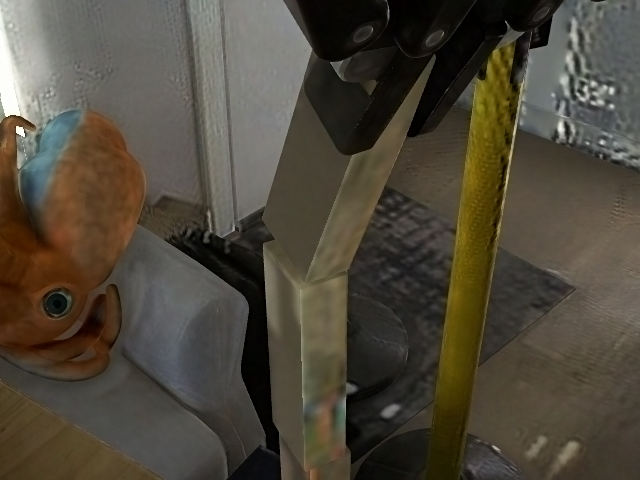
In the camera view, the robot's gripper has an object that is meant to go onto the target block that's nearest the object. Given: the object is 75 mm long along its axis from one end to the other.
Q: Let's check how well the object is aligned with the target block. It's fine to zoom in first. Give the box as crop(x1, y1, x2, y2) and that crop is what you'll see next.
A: crop(110, 0, 500, 390)
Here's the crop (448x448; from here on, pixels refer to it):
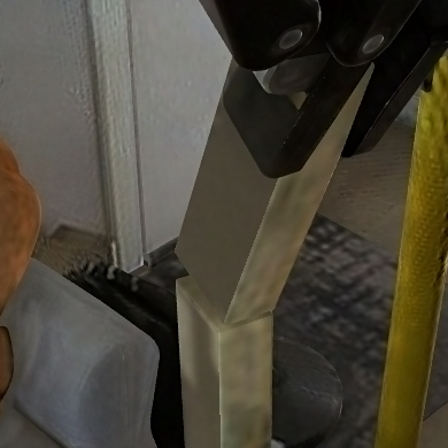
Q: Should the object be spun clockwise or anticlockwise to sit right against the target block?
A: clockwise
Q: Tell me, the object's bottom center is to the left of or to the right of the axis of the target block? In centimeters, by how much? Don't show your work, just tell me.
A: 0.02 cm right
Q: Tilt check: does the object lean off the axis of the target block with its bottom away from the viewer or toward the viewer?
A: away
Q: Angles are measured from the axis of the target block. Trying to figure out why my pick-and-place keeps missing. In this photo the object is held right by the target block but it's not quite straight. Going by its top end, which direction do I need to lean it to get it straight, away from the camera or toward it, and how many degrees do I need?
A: Away from the camera, 12.9°
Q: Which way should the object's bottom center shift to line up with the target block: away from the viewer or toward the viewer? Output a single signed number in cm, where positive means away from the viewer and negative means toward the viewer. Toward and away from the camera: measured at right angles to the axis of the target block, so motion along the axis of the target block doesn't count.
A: -0.01
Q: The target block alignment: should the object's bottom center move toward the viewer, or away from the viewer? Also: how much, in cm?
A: 0.01 cm toward
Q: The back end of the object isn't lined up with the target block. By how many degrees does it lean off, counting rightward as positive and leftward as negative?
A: +14.8°
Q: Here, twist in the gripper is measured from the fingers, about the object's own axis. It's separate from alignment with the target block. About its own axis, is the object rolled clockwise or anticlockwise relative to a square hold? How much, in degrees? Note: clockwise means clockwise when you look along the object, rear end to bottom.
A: 1.0 deg clockwise
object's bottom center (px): [223, 280]
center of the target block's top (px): [223, 295]
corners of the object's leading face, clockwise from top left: [172, 251], [223, 237], [275, 310], [223, 327]
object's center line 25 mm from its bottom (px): [250, 210]
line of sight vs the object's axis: 43.0 deg
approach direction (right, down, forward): [0.01, 0.81, 0.59]
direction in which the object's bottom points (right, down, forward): [-0.25, 0.64, 0.72]
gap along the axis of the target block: 0.46 cm
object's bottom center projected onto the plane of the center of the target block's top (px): [223, 295]
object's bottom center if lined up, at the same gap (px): [222, 281]
